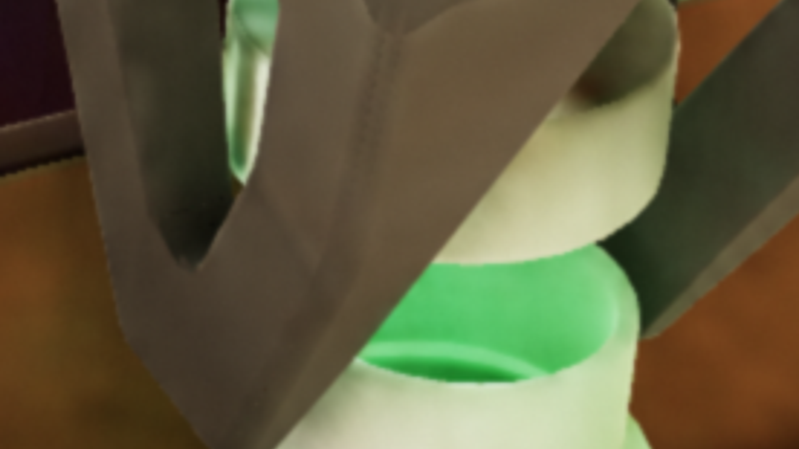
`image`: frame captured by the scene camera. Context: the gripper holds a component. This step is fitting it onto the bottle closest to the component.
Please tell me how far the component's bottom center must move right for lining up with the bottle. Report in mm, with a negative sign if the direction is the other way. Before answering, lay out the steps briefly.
Bottom at [441, 150], bottle at [454, 289]
Gap along the axis ≈ 9.3 mm
Pushed straight on, it lands at [427, 269]
Its miss has a component of 29.4 px left
Scale that way ≈ 15.04 px/mm
Offset = 29.4 / 15.04 = 2.0 mm
=> 2.0
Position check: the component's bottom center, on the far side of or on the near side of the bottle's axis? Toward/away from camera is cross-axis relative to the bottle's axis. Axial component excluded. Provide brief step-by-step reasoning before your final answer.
Bottom at [441, 150], bottle at [454, 289]
Gap along the axis ≈ 9.3 mm
Pushed straight on, it lands at [427, 269]
Its miss has a component of 17.1 px to the far side
Scale that way ≈ 7.89 px/mm
Offset = 17.1 / 7.89 = 2.2 mm
=> Far side
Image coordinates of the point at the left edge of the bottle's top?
[266, 268]
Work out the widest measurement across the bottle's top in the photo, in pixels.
375
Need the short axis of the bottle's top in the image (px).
197
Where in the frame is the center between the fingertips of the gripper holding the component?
[392, 341]
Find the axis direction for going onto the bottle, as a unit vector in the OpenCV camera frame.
[-0.14, 0.86, 0.49]
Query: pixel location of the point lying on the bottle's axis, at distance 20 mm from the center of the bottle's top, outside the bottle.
[485, 30]
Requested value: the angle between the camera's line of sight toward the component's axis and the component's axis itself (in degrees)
59
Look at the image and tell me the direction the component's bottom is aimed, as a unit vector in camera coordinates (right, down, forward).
[-0.13, 0.86, 0.49]
